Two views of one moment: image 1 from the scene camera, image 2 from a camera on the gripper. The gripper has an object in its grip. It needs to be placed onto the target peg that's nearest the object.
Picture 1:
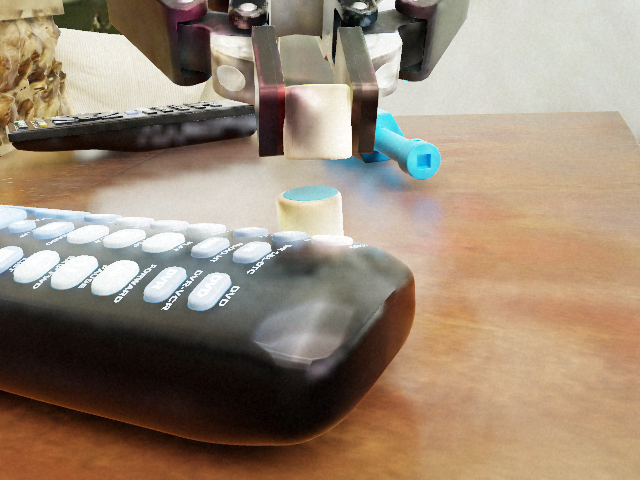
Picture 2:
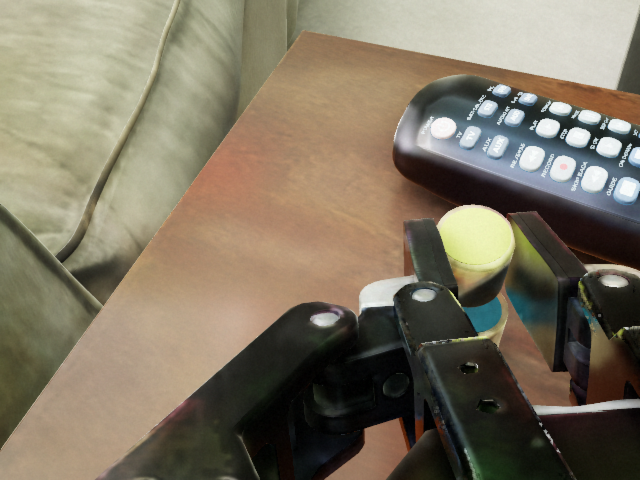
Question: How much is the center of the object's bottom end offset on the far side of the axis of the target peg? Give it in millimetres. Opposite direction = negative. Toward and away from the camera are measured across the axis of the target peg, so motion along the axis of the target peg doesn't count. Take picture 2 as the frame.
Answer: 0.2

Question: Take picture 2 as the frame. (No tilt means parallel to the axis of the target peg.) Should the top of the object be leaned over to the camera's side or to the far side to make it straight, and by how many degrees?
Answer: To the far side, 10 degrees.

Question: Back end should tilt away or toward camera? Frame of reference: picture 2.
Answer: away

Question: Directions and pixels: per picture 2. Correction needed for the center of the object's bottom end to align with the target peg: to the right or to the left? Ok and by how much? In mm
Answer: right, 3.6 mm

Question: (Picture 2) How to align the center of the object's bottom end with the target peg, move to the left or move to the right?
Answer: right
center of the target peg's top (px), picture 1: (308, 193)
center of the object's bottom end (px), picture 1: (318, 158)
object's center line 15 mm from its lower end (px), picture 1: (316, 102)
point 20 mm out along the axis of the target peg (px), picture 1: (302, 121)
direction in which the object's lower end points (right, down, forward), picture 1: [0.03, 0.99, 0.15]
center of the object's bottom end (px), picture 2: (466, 276)
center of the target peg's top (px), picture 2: (474, 304)
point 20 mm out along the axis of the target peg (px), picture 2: (486, 254)
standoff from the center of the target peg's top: 9.8 mm
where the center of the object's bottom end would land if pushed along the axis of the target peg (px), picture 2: (460, 300)
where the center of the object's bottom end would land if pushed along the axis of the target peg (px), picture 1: (320, 193)

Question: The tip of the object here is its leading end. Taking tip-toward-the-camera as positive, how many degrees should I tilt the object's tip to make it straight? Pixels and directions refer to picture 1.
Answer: -10 degrees

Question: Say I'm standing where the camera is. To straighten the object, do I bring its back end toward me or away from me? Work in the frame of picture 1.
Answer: Toward

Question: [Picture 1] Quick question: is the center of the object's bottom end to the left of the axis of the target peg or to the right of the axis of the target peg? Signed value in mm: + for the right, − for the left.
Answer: 3.4
